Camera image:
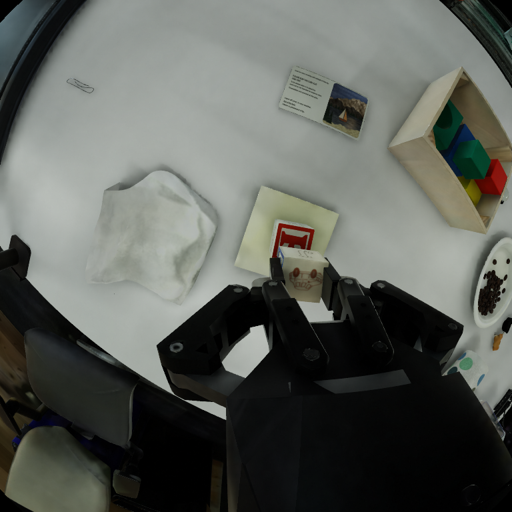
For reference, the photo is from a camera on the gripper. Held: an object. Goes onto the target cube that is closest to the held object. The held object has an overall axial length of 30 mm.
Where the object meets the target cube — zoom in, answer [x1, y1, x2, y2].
[230, 200, 380, 350]
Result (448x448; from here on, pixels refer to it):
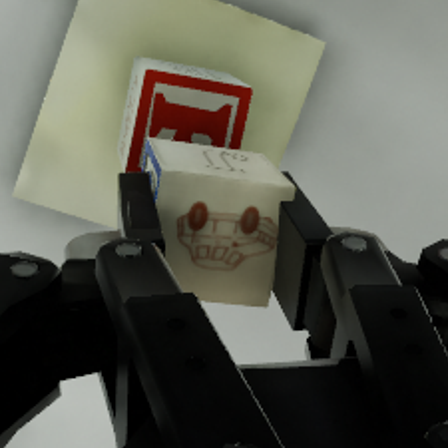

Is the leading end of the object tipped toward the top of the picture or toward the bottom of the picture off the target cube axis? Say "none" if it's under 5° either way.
none

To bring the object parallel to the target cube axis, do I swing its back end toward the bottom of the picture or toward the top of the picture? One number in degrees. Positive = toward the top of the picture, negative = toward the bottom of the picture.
1.2

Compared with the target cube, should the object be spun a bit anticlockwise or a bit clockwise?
clockwise

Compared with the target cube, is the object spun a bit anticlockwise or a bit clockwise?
anticlockwise

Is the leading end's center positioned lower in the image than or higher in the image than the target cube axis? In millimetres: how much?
16.0 mm lower

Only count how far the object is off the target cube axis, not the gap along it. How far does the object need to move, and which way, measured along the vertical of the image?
16.0 mm toward the top

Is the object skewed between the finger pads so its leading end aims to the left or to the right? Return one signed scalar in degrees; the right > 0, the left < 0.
-0.2

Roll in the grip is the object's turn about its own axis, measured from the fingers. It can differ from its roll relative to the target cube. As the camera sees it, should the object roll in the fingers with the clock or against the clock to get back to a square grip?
against the clock

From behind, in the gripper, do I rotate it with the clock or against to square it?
against
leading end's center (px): [195, 199]
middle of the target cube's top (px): [189, 132]
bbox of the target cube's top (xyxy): [123, 66, 254, 195]
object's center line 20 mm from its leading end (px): [209, 224]
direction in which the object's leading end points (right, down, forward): [-0.01, -0.25, 0.97]
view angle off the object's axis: 19.6°
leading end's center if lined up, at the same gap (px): [194, 137]
